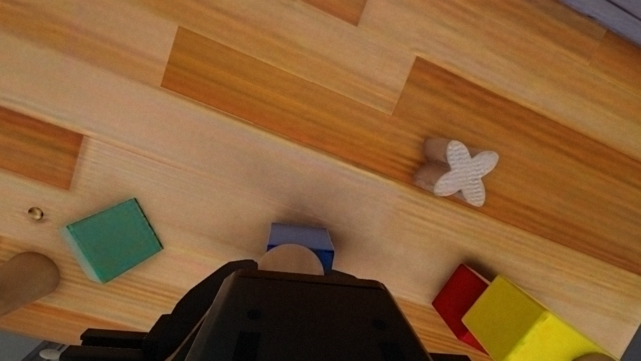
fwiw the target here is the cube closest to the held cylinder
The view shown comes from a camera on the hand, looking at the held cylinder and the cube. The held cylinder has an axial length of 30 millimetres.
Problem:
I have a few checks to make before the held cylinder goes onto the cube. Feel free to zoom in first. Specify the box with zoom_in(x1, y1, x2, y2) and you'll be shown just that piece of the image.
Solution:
zoom_in(220, 200, 360, 340)
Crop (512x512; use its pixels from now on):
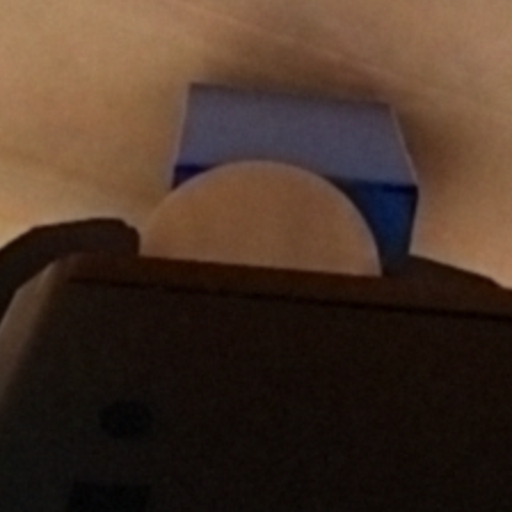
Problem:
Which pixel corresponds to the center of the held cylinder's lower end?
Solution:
x=255, y=276
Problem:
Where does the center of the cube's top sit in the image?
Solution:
x=281, y=294
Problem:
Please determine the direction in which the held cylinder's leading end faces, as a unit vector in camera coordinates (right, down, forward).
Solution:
[-0.08, -0.18, 0.98]
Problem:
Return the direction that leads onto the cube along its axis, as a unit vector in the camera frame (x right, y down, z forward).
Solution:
[-0.09, -0.20, 0.98]
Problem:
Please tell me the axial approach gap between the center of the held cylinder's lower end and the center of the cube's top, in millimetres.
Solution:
0.5 mm
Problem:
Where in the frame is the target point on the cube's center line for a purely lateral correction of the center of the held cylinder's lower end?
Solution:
x=281, y=296
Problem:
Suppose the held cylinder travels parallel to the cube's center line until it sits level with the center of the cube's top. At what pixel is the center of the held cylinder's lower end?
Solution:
x=255, y=274
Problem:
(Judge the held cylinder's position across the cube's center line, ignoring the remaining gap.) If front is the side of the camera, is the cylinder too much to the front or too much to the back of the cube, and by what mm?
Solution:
Too much to the front, 2.8 mm.
